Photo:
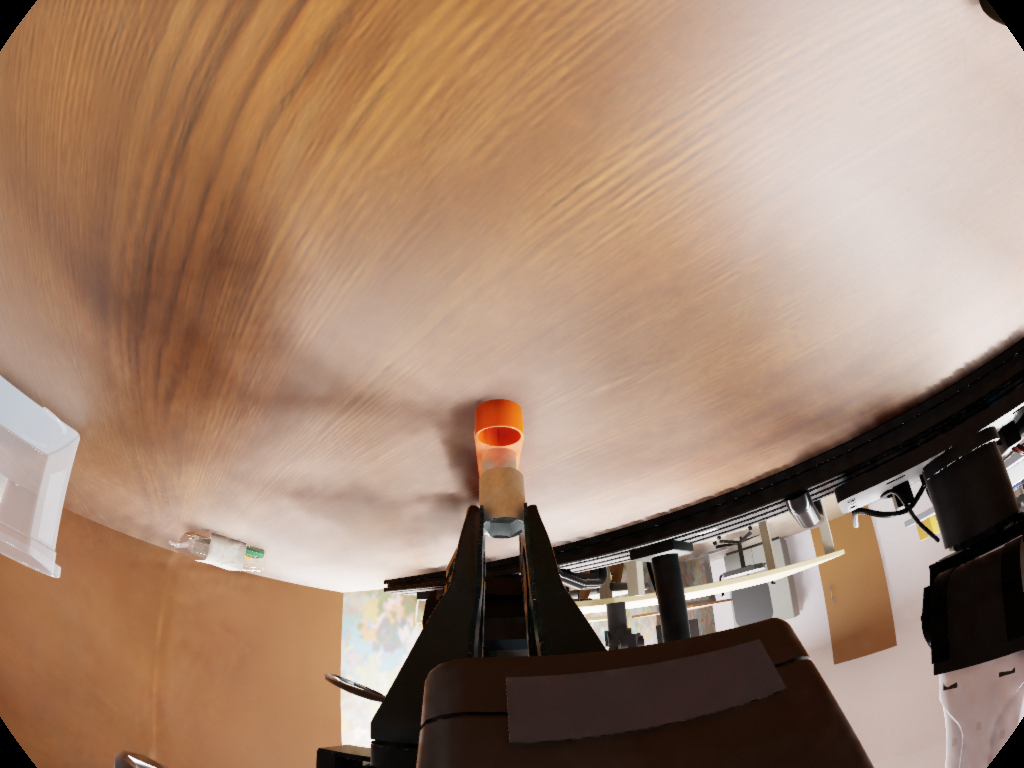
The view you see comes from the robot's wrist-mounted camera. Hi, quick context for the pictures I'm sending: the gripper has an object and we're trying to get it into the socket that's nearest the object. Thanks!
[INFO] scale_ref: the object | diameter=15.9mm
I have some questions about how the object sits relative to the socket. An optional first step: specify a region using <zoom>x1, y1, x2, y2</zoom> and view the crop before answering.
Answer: <zoom>420, 380, 590, 550</zoom>
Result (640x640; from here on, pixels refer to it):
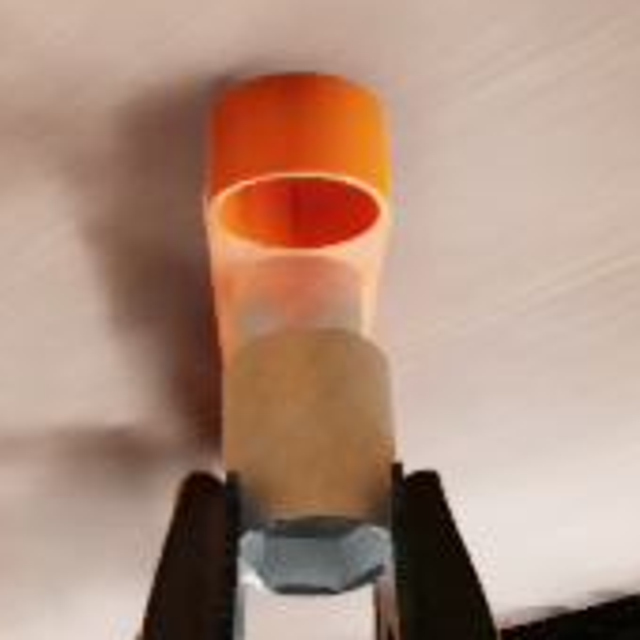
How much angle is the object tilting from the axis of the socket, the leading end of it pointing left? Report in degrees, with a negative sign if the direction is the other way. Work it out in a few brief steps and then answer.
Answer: Leading end at [306, 371]
20 mm back along its center line: [315, 554]
If it were straight, that would be at [311, 574]
The difference has a component of 4.1 px right
At about 11.28 px/mm, that's 4.1 / 11.28 = 0.4 mm
Its rear end leans asin(0.4 / 20) = 1° that way, so its leading end points left
Answer: 1
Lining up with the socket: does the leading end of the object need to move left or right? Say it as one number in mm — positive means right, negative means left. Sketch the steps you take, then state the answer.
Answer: Leading end at [306, 371], socket at [298, 214]
Gap along the axis ≈ 16.7 mm
Pushed straight in, it lands at [303, 215]
Its miss has a component of 5.0 px right
Scale that way ≈ 10.02 px/mm
Offset = 5.0 / 10.02 = 0.5 mm
Answer: -0.5
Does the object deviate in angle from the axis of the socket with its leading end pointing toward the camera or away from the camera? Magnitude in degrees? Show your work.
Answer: If it were straight, the object would be seen about 69° from end-on
It's seen about 54° from end-on
Its rear end leans 69 - 54 = 15° toward the camera, so its leading end points away from the camera
Answer: away, 15°
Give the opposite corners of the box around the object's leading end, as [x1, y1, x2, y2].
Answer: [223, 321, 389, 417]
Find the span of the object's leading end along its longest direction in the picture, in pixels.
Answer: 166 px
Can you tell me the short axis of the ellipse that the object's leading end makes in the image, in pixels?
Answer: 96 px
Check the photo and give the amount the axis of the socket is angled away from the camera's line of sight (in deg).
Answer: 63°
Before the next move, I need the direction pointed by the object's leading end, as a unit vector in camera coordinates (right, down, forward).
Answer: [-0.05, -0.66, 0.75]
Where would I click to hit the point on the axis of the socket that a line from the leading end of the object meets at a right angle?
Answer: [301, 370]
